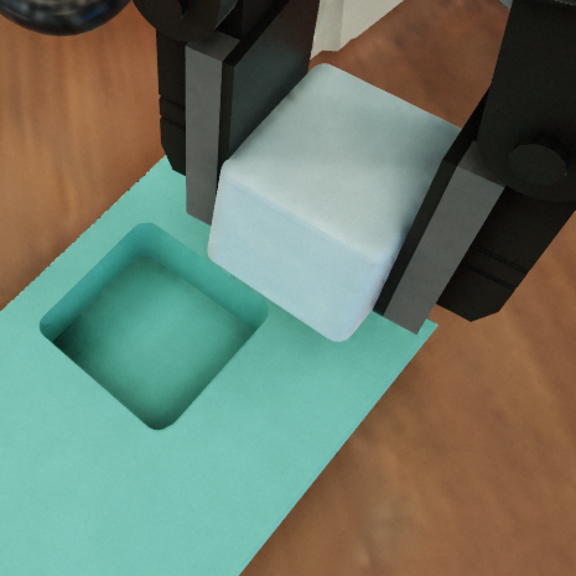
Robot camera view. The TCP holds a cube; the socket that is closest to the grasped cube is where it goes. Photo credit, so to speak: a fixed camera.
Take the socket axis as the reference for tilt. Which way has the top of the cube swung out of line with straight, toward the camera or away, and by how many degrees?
Away from the camera, 3°
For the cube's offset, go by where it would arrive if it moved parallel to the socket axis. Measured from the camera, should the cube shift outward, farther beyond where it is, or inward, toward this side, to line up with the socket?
Inward
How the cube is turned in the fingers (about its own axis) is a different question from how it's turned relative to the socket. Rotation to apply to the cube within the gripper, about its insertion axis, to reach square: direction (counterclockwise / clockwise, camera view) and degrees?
counterclockwise, 5°
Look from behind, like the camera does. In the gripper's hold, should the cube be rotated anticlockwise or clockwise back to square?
It should be rotated anticlockwise by 5 degrees.
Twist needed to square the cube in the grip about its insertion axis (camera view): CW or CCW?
CCW
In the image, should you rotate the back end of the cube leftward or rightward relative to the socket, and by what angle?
Rightward, 4°
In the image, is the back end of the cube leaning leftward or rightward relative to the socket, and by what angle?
Leftward, 4°
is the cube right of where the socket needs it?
yes
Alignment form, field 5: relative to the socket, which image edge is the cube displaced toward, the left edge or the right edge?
Right edge
